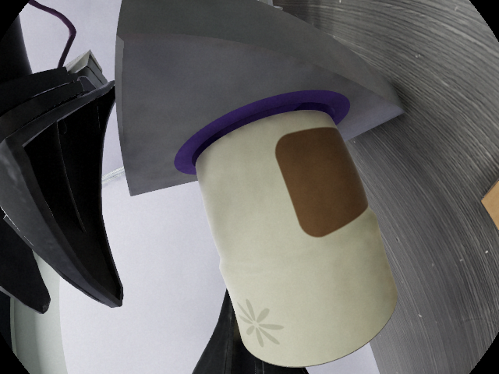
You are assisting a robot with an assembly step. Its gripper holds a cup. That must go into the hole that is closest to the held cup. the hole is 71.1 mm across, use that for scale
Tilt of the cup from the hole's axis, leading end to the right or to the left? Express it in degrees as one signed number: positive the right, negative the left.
1
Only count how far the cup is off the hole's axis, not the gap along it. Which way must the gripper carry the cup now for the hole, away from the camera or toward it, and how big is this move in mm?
Away from the camera, 4.3 mm.
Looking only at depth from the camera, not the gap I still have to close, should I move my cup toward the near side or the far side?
Toward the far side.
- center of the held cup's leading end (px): (264, 142)
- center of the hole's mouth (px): (265, 142)
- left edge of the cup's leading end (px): (202, 165)
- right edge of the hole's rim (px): (332, 119)
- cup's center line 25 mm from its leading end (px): (282, 194)
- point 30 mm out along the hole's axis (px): (286, 202)
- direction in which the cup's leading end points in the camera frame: [-0.31, -0.95, 0.09]
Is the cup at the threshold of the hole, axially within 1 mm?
yes
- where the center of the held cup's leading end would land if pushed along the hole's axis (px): (263, 140)
